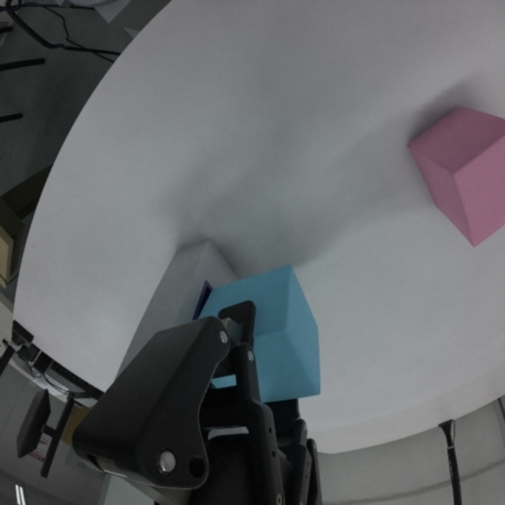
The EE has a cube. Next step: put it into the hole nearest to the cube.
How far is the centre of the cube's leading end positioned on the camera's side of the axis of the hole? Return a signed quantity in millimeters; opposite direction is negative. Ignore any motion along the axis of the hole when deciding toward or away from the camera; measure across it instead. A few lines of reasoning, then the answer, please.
Leading end at (221, 346), hole at (221, 342)
Gap along the axis ≈ 4.7 mm
Pushed straight in, it lands at (216, 347)
Its miss has a component of 6.2 px nearer to the camera
Scale that way ≈ 0.77 px/mm
Offset = 6.2 / 0.77 = 8.1 mm
Final answer: +8.1

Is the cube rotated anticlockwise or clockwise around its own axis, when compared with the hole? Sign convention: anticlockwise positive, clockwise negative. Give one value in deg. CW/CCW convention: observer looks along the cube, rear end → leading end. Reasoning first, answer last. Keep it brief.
Across its leading end, its midline runs from (198, 314) to (241, 371)
Matched to the hole, that would run from (196, 321) to (242, 365)
So it's rolled about 11° clockwise
Final answer: -11

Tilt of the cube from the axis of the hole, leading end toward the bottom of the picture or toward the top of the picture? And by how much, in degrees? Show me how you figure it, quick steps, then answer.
Leading end at (221, 346)
50 mm back along its center line: (291, 331)
If it were straight, that would be at (290, 332)
The difference has a component of 0.4 px toward the top of the picture
At about 1.61 px/mm, that's 0.4 / 1.61 = 0.2 mm
Its rear end leans asin(0.2 / 50) = 0° that way
Final answer: 0°

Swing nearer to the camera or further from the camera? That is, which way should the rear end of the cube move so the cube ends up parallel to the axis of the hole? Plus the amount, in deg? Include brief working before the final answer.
If it were straight, the cube would be seen about 57° from end-on
It's seen about 58° from end-on
Its rear end leans 58 - 57 = 1° further from the camera, so its leading end points nearer to the camera
Final answer: nearer, 1°
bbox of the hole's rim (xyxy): [184, 285, 246, 397]
